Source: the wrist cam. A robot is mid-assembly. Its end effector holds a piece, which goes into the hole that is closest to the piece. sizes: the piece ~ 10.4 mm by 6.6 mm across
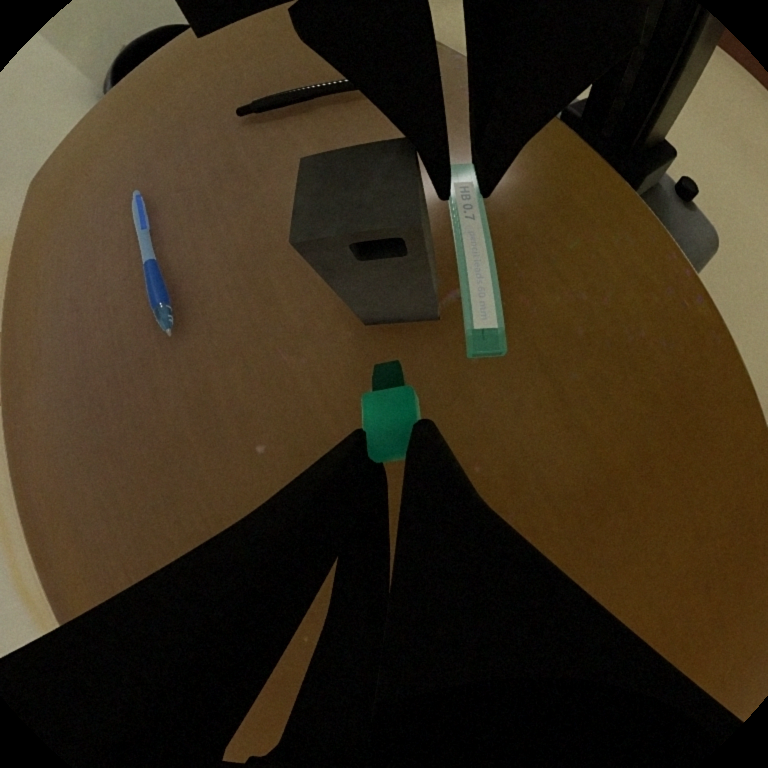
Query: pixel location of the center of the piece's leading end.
(387, 364)

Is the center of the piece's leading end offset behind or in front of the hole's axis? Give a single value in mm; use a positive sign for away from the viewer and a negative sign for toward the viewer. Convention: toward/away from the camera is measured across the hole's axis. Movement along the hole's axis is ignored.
-3

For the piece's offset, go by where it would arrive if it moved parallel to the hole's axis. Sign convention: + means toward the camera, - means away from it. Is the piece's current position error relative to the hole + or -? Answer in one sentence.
The error is +.

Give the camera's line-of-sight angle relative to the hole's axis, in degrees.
60°

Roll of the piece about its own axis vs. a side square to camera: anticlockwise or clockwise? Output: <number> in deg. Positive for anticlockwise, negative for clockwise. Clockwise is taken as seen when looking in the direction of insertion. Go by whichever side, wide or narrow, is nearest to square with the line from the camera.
13

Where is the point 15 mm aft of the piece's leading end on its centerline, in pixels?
(393, 434)

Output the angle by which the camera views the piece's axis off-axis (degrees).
60°

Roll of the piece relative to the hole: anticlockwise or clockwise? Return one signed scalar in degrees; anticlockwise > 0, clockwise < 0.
3

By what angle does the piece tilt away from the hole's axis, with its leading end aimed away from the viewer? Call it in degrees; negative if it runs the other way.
19

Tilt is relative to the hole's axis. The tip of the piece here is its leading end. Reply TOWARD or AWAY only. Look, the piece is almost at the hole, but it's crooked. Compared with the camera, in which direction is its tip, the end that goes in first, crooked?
AWAY

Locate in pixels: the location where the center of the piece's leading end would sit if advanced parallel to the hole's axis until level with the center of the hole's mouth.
(385, 242)

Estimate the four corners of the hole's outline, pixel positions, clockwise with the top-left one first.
(346, 244), (403, 236), (409, 256), (358, 261)

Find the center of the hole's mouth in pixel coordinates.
(379, 249)

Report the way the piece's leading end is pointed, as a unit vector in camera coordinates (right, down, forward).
[-0.07, -0.89, 0.44]

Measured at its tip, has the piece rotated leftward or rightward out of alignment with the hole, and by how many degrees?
Leftward, 3°

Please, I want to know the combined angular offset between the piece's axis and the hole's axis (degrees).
19°
